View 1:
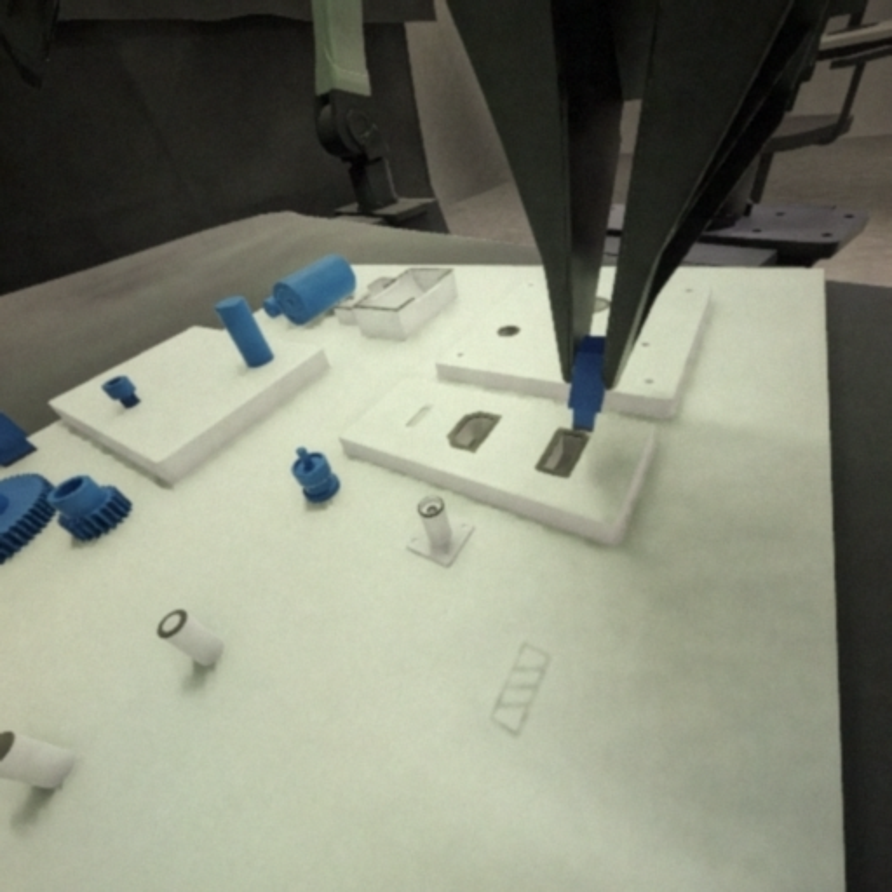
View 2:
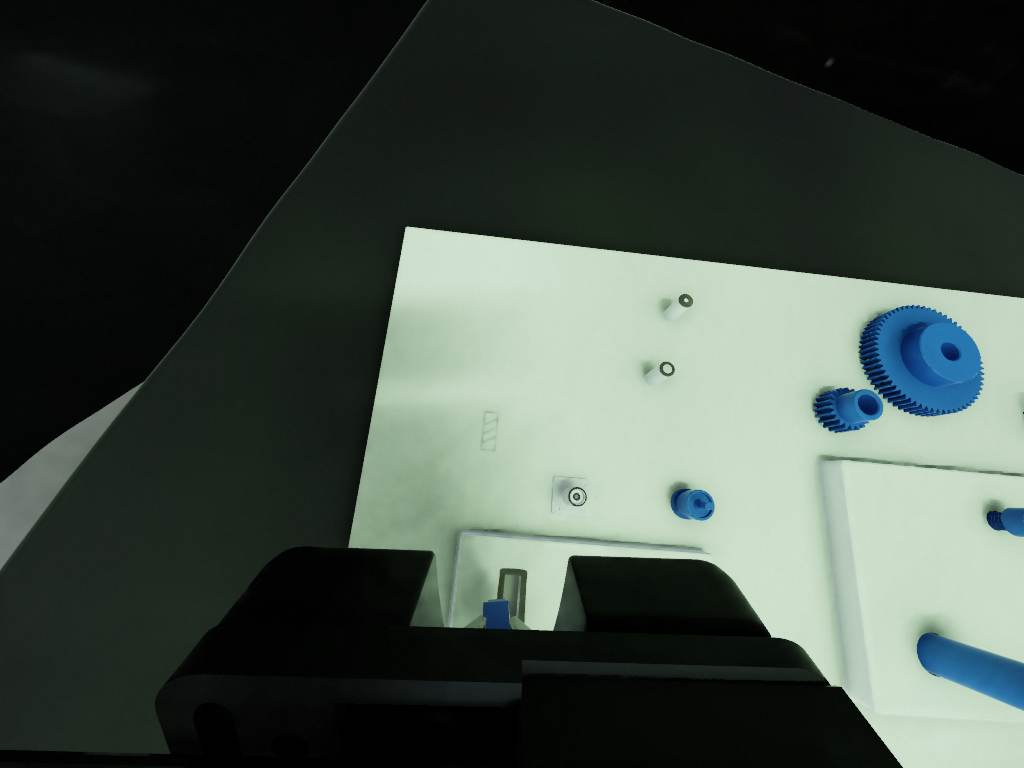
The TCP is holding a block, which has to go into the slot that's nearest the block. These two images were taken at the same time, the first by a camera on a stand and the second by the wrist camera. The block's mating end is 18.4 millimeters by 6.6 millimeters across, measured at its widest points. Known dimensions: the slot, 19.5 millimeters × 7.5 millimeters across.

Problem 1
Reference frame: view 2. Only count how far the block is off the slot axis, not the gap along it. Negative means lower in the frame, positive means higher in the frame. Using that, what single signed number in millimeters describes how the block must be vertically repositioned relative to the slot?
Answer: +5.6 mm
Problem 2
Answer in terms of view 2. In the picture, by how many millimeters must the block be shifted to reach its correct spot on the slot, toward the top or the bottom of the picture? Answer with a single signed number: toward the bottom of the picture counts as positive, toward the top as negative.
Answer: -5.6 mm
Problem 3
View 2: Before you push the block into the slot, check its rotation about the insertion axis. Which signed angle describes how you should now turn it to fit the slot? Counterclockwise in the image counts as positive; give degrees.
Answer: -9°
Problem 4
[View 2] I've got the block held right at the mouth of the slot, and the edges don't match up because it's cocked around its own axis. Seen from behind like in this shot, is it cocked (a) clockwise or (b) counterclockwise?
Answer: b
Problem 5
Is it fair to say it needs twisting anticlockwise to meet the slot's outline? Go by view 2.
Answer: No
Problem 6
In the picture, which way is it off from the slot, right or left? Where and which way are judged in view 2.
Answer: left
